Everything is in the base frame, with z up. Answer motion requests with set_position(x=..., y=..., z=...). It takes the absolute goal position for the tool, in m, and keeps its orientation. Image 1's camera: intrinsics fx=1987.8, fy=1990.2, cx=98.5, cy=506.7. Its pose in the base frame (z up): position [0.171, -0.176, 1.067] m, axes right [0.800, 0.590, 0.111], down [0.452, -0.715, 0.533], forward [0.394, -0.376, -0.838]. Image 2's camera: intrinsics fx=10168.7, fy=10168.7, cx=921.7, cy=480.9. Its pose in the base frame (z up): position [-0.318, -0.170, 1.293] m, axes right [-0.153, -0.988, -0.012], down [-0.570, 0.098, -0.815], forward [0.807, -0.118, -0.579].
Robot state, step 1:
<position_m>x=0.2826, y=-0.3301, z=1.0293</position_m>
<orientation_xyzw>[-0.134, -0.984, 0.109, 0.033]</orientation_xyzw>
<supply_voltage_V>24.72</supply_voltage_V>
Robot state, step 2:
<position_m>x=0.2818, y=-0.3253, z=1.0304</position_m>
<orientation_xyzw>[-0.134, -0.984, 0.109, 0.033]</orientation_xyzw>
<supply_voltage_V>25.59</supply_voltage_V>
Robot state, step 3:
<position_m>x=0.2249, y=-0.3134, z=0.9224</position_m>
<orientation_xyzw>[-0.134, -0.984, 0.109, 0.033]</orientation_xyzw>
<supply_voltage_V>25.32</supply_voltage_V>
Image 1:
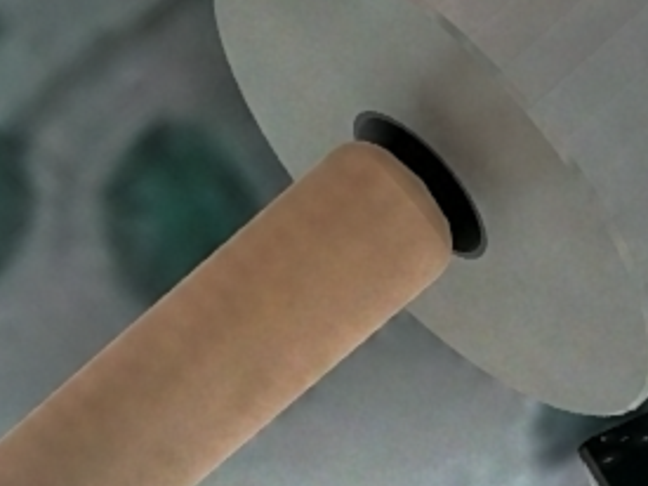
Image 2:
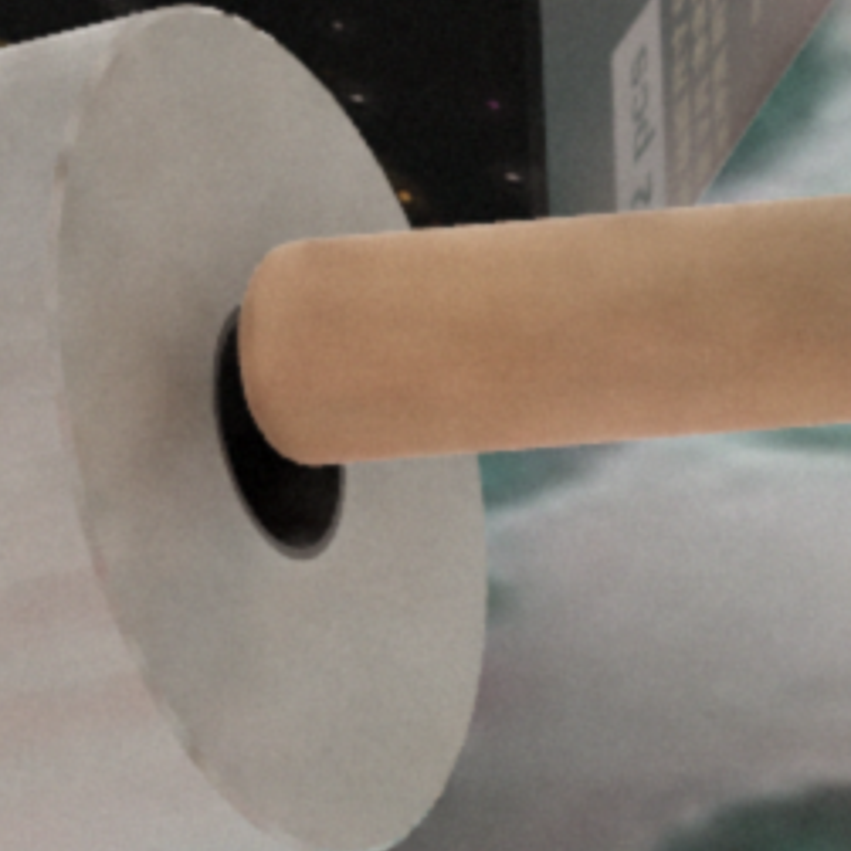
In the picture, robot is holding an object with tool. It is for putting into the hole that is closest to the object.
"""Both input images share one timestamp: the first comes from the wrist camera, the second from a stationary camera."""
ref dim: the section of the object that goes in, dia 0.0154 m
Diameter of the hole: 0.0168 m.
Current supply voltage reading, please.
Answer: 25.32 V
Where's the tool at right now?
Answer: x=0.2249, y=-0.3134, z=0.9224
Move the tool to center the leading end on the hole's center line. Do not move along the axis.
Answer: set_position(x=0.2286, y=-0.3187, z=0.9140)
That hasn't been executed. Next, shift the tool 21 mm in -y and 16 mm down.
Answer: set_position(x=0.2249, y=-0.3344, z=0.9064)
